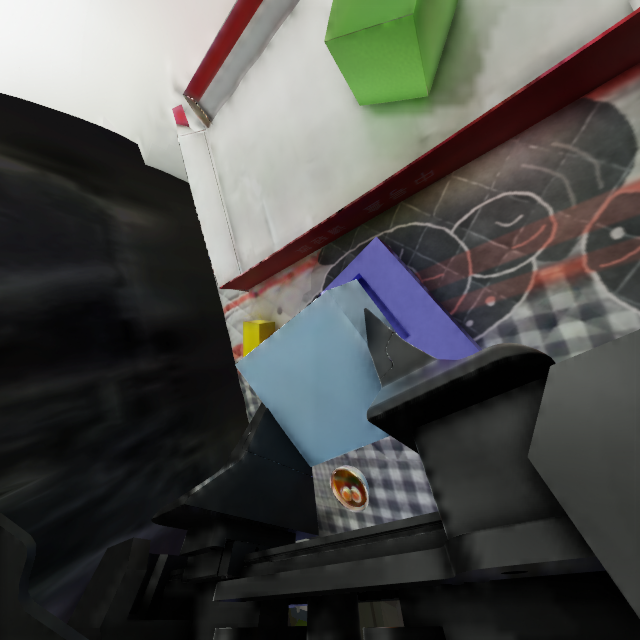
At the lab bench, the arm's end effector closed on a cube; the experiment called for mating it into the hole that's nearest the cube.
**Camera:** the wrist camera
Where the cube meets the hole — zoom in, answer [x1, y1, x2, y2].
[170, 130, 520, 480]
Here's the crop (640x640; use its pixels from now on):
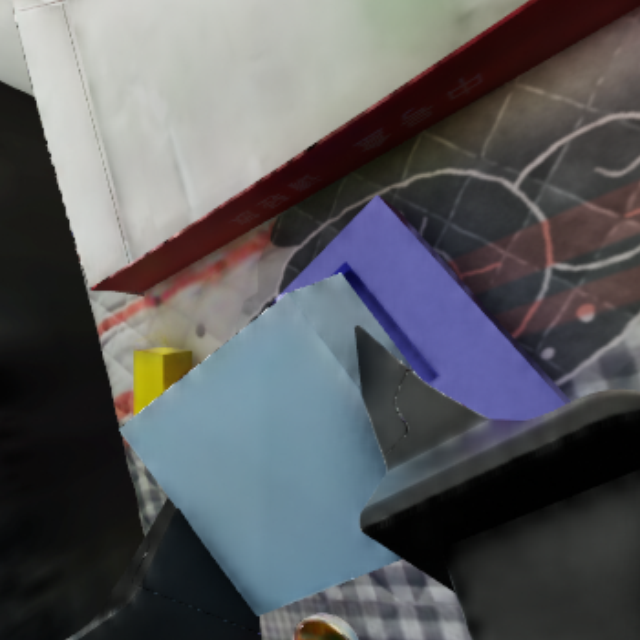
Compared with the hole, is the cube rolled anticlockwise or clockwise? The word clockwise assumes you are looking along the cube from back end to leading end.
Clockwise
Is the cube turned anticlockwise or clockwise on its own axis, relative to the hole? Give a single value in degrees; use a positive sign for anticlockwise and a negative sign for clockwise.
-5
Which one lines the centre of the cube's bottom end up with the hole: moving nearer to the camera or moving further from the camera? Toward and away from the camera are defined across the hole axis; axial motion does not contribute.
Further
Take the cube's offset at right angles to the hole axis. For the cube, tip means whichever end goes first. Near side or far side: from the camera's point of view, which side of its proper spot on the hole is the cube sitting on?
Near side
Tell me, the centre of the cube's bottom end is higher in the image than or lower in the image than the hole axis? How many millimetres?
10 mm lower
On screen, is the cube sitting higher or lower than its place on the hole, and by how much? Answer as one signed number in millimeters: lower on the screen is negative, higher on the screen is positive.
-10 mm
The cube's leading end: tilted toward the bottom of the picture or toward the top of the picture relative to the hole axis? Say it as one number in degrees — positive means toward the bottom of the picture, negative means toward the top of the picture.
-13
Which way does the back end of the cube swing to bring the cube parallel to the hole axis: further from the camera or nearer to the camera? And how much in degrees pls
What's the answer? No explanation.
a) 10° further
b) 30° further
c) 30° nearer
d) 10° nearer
a
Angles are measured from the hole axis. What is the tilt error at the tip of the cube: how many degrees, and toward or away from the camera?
10° away from the camera
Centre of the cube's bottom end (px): [325, 389]
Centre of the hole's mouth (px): [337, 359]
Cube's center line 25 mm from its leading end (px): [307, 417]
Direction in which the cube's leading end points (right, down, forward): [0.33, -0.24, 0.91]
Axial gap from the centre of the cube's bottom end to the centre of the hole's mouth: 43 mm
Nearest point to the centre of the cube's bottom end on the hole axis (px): [291, 370]
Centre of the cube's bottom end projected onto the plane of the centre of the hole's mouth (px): [366, 374]
